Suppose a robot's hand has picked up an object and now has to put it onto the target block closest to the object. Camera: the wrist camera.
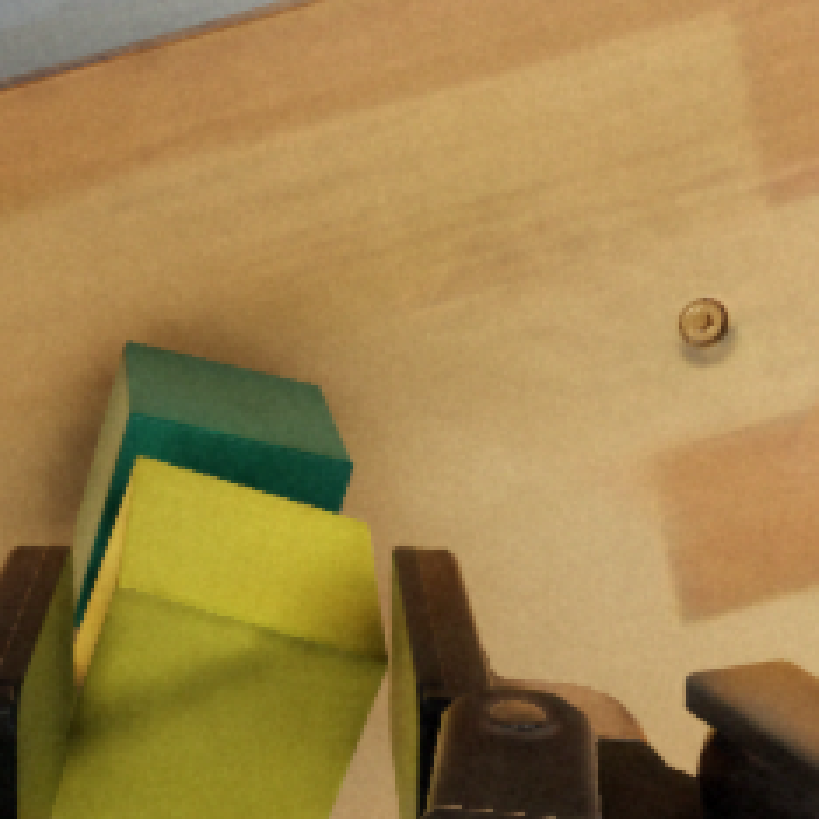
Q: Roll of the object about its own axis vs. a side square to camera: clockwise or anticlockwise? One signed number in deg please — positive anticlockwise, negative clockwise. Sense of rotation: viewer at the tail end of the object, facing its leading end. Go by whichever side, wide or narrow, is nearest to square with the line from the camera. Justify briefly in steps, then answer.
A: Across its leading end, its midline runs from (103, 556) to (332, 623)
Square to the camera, that would run from (99, 584) to (338, 595)
So it's rolled about 15° clockwise
Final answer: -15
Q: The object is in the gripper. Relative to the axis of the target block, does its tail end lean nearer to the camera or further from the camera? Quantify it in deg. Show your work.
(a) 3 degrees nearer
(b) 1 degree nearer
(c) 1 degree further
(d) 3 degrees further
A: If it were straight, the object would be seen about 28° from end-on
It's seen about 31° from end-on
Its tail end leans 31 - 28 = 3° further from the camera, so its leading end points nearer to the camera
Final answer: d
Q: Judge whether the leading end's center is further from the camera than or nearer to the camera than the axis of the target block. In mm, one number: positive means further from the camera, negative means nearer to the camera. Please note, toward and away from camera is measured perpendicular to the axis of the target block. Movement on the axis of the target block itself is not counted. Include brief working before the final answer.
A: Leading end at (218, 590), target block at (213, 546)
Gap along the axis ≈ 5.3 mm
Pushed straight on, it lands at (215, 569)
Its miss has a component of 23.1 px further from the camera
Scale that way ≈ 7.41 px/mm
Offset = 23.1 / 7.41 = 3.1 mm
Final answer: 3.1
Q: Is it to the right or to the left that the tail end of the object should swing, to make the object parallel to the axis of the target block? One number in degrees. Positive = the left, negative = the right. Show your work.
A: Leading end at (218, 590)
20 mm back along its center line: (214, 689)
If it were straight, that would be at (233, 677)
The difference has a component of 20.9 px to the left
At about 9.17 px/mm, that's 20.9 / 9.17 = 2.3 mm
Its tail end leans asin(2.3 / 20) = 7° that way, so its leading end points to the right
Final answer: -7
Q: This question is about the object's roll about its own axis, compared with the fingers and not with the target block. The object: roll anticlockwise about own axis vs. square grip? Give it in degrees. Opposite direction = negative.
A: -18
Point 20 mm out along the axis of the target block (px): (227, 626)
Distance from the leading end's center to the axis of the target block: 3.1 mm
